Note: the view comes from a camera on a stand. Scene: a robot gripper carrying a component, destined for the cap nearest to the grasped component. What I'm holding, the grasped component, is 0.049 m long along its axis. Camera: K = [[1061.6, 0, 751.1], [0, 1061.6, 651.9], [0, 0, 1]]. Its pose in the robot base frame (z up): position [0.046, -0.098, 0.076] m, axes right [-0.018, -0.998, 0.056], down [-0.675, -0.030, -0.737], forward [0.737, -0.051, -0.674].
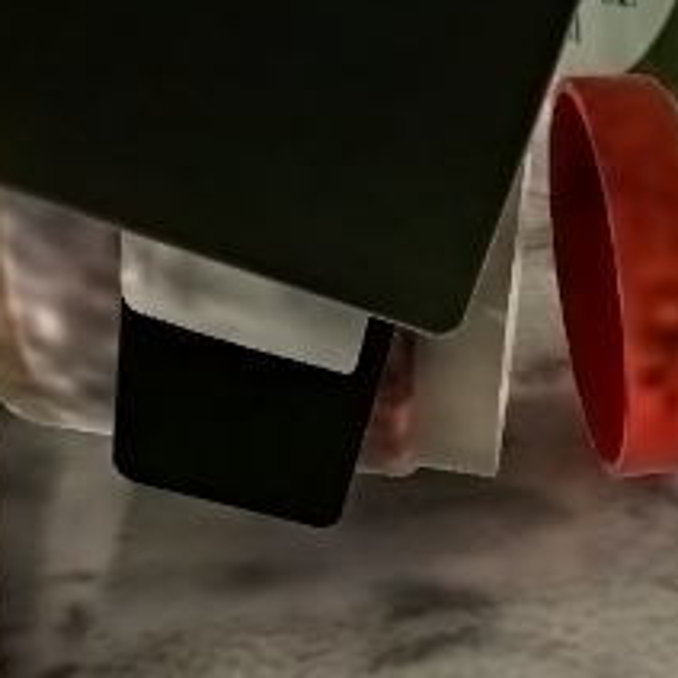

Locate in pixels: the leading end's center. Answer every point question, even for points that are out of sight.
(514, 302)
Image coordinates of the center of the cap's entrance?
(585, 289)
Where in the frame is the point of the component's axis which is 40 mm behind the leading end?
(131, 233)
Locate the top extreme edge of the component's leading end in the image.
(534, 111)
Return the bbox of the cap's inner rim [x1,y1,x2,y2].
[550, 92, 626, 464]
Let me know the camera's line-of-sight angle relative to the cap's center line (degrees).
81 degrees
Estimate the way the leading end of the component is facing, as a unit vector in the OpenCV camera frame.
[0.97, 0.11, 0.23]
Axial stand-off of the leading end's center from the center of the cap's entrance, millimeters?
8.3 mm
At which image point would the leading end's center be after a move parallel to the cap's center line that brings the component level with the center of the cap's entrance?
(585, 296)
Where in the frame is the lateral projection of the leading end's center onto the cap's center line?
(513, 296)
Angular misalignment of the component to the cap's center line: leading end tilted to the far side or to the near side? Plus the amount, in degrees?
near side, 7 degrees
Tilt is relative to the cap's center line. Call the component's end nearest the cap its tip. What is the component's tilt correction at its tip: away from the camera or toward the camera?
The tip needs 7° away from the camera.
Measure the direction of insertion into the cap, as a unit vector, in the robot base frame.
[0.30, -0.95, 0.01]
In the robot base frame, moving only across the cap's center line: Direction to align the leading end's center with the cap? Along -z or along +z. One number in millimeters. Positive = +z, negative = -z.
+0.7
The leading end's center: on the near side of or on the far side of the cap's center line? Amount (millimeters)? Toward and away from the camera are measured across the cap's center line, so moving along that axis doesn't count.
Can't tell exactly from this view: somewhere between 3.0 mm to the near side and 7.0 mm to the far side. A closer look or another angle would help.
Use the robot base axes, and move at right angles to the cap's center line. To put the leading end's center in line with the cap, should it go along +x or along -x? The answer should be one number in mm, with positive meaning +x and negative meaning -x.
+0.1
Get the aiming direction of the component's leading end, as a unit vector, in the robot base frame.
[0.08, -0.98, -0.18]
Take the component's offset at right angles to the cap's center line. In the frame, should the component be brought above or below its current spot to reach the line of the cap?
Above
